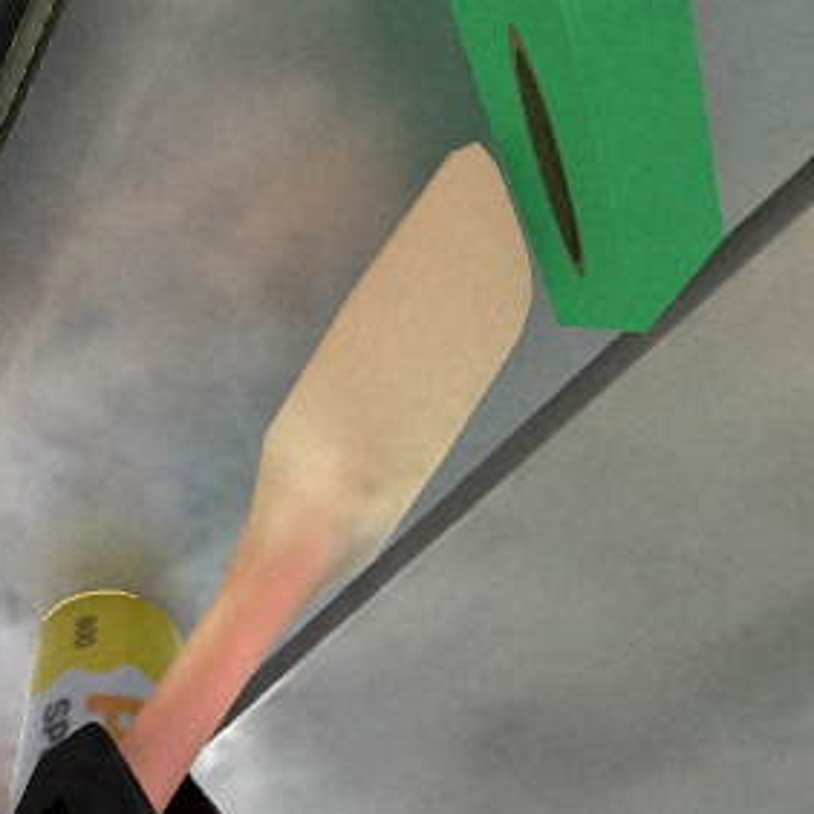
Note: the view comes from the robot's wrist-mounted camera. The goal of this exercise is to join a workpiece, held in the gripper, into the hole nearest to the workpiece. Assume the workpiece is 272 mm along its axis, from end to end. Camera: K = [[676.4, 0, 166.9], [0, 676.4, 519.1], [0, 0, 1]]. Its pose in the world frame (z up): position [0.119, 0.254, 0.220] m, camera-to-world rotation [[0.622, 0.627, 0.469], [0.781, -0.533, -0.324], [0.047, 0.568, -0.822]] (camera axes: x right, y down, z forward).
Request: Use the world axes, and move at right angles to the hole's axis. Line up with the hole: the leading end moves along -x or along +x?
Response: -x
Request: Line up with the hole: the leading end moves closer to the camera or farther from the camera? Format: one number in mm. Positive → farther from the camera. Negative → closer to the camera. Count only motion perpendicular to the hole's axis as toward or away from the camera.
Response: -10.7
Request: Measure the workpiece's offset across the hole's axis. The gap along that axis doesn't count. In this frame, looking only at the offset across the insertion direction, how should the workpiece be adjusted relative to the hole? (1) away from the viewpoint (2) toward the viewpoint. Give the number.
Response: 2
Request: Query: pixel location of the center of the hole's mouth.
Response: (550,166)
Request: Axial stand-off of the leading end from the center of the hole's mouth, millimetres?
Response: 5.5 mm
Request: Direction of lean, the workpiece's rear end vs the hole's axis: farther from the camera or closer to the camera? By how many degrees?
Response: Closer, 7 deg
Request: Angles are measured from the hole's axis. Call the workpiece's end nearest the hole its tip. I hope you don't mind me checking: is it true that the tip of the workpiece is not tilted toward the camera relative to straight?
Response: Yes
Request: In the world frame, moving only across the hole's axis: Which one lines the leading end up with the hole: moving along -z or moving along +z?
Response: +z
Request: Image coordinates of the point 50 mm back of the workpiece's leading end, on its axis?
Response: (406,376)
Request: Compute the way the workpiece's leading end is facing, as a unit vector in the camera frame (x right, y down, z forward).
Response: [0.57, -0.79, 0.23]
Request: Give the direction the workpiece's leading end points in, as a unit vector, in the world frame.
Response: [-0.03, 0.79, -0.61]
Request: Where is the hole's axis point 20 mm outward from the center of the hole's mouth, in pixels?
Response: (493,231)
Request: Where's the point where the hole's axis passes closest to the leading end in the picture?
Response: (535,183)
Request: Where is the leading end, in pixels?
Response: (512,215)
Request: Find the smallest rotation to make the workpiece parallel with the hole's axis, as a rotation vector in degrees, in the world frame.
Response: [9, -1, -1]
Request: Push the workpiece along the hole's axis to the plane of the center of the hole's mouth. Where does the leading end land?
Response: (527,199)
